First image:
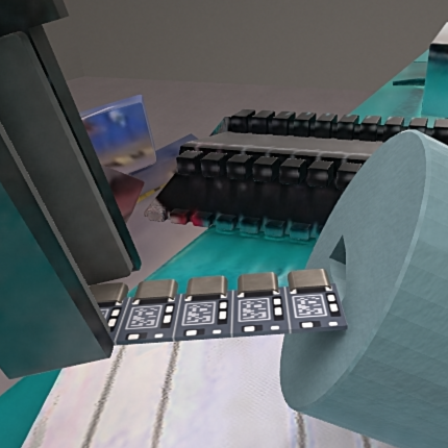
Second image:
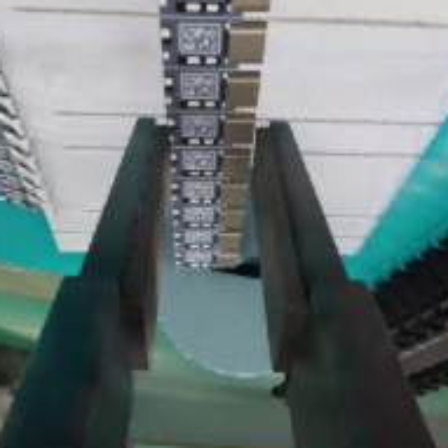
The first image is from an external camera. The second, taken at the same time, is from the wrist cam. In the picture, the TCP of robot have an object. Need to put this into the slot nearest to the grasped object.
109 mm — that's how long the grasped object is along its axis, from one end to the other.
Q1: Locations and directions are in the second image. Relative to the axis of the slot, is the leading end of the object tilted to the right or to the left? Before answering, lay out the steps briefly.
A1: Leading end at (206, 266)
50 mm back along its center line: (206, 159)
If it were straight, that would be at (228, 254)
The difference has a component of 18.8 px to the left
At about 4.34 px/mm, that's 18.8 / 4.34 = 4.3 mm
Its back end leans asin(4.3 / 50) = 5° that way, so its leading end points to the right
Answer: right
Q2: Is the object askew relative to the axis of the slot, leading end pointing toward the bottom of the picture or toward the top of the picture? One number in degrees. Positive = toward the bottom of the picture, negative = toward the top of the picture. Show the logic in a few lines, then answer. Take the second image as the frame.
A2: Leading end at (206, 266)
50 mm back along its center line: (206, 159)
If it were straight, that would be at (228, 254)
The difference has a component of 99.2 px toward the top of the picture
At about 4.33 px/mm, that's 99.2 / 4.33 = 22.9 mm
Its back end leans asin(22.9 / 50) = 27° that way, so its leading end points toward the bottom of the picture
Answer: 27
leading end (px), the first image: (339, 298)
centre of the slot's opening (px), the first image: (339, 269)
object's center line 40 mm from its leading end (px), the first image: (142, 313)
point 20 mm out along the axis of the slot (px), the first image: (257, 235)
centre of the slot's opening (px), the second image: (245, 267)
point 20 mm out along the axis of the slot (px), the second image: (258, 263)
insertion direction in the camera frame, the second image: [-0.11, 0.28, 0.95]
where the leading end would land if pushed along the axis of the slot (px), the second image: (205, 266)
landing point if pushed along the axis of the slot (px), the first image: (344, 300)
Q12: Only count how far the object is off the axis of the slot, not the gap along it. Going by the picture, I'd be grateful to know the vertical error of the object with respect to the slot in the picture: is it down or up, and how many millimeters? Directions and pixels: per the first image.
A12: Down, 5.6 mm
